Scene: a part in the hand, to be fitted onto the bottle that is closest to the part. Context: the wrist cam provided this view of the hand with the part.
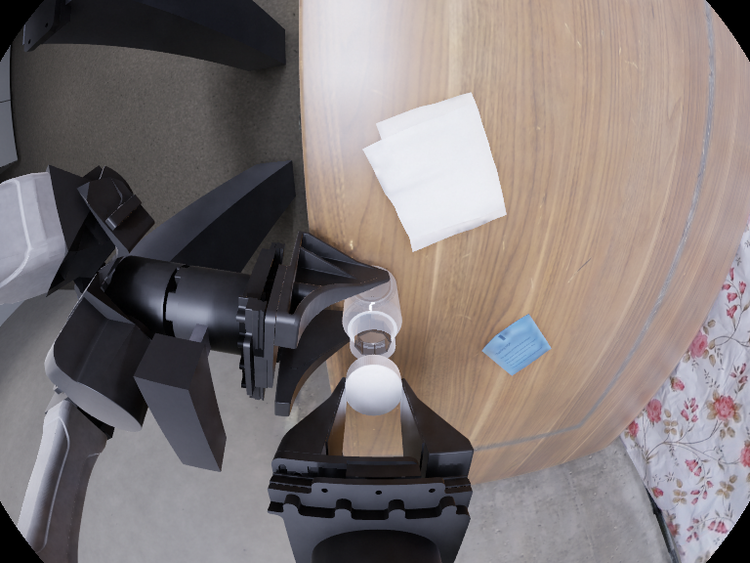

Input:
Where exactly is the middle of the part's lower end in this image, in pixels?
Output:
x=373, y=379
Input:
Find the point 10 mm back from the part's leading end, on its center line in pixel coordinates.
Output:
x=373, y=386
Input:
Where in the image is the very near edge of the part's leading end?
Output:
x=372, y=354
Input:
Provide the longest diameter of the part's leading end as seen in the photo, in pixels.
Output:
55 px
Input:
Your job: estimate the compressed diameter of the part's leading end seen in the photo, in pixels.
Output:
48 px
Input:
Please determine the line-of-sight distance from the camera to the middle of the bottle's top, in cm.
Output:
21.1 cm
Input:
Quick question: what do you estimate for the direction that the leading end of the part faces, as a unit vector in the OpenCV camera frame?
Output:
[-0.01, -0.11, 0.99]
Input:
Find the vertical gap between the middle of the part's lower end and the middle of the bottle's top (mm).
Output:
21.7 mm
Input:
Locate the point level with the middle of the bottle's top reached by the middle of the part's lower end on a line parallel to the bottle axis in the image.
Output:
x=372, y=356
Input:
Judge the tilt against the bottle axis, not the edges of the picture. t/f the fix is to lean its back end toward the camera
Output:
false
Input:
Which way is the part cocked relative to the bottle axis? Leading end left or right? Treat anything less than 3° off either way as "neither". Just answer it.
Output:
neither
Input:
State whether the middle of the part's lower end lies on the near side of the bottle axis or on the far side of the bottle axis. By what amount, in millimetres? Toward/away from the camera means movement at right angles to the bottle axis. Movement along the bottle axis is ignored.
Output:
Far side, 12.8 mm
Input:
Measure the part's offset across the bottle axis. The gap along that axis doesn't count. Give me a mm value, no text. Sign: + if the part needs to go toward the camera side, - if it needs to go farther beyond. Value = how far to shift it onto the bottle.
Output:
12.8
